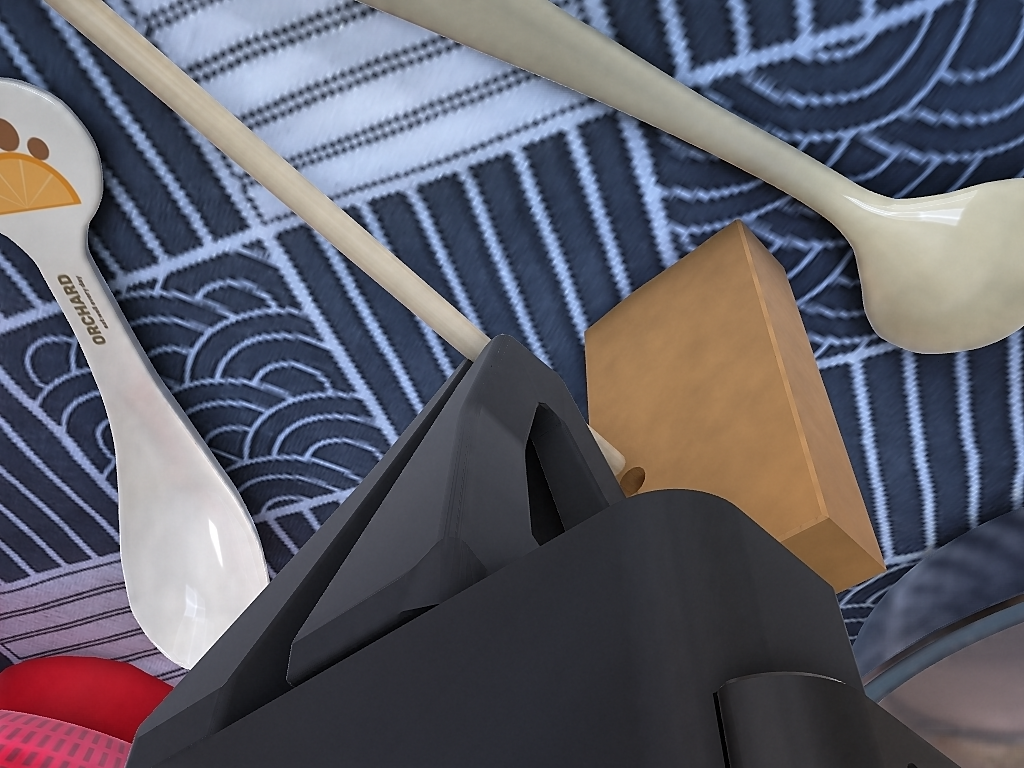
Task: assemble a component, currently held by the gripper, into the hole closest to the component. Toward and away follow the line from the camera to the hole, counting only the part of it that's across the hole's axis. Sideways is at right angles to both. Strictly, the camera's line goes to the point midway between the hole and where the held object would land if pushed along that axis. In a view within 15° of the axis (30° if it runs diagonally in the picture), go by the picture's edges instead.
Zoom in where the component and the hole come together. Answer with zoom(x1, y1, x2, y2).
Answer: zoom(590, 420, 690, 520)
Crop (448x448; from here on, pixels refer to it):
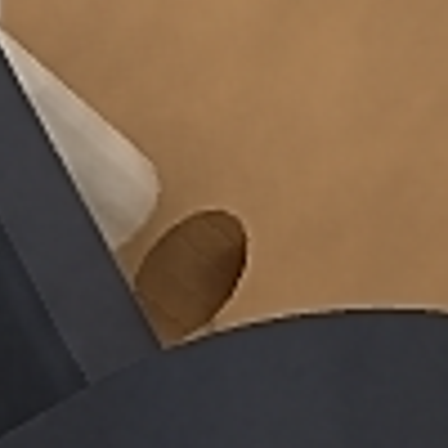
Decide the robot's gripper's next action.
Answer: Tilt the component's rear end 2.9 degrees nearer to the camera, pivoting on its leading end. Then slide it straight in.
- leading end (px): [124, 214]
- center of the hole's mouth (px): [187, 275]
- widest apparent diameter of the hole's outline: 153 px
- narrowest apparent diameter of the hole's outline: 92 px
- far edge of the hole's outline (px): [151, 246]
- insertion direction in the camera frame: [0.69, 0.56, 0.46]
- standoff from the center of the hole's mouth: 4.0 mm
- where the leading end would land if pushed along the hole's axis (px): [191, 268]
